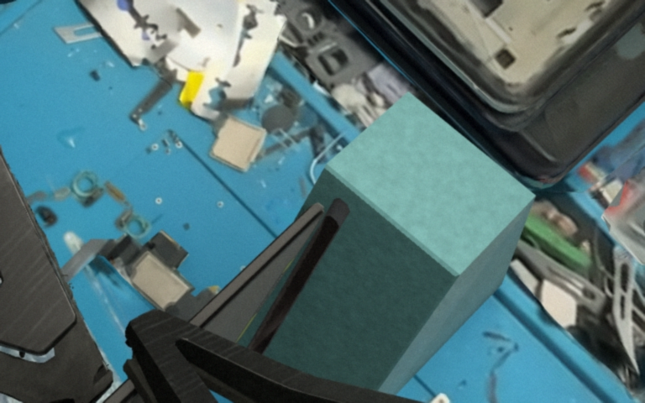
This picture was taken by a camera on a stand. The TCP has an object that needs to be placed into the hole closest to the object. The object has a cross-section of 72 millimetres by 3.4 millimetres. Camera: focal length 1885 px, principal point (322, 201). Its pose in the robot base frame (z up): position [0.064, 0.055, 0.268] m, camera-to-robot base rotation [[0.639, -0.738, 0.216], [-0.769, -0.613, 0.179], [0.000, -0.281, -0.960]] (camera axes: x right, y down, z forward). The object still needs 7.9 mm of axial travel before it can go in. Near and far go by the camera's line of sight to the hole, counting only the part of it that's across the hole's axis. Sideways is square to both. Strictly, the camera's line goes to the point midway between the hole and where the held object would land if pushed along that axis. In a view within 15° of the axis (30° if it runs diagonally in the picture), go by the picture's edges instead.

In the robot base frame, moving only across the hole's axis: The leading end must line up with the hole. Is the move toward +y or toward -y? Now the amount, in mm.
-y, 3.8 mm

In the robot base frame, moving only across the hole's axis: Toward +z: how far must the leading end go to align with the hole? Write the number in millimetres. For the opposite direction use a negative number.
-6.3

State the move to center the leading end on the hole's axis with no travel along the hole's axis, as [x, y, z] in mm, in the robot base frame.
[-3.5, -3.8, -6.3]

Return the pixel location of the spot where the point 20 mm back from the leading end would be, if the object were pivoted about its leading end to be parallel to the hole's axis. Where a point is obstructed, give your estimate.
(222, 331)

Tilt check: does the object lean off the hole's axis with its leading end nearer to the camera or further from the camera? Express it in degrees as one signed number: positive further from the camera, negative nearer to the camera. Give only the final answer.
15.2

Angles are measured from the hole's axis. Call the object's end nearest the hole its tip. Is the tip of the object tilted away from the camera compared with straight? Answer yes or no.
yes

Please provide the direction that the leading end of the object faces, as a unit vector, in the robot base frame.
[0.72, 0.08, -0.69]

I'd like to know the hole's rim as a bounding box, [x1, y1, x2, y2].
[238, 213, 340, 373]

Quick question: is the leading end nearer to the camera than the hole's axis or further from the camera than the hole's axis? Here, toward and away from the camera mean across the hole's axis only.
nearer

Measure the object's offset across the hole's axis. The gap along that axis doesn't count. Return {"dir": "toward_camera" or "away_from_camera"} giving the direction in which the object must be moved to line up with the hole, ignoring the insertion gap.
{"dir": "away_from_camera"}

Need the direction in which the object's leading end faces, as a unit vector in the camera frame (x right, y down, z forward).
[0.40, -0.38, 0.83]

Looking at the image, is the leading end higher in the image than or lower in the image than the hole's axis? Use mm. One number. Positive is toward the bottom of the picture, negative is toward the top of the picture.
-5.3

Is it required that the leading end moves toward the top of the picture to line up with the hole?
no

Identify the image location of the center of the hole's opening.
(286, 297)

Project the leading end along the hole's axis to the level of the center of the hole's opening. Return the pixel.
(284, 273)
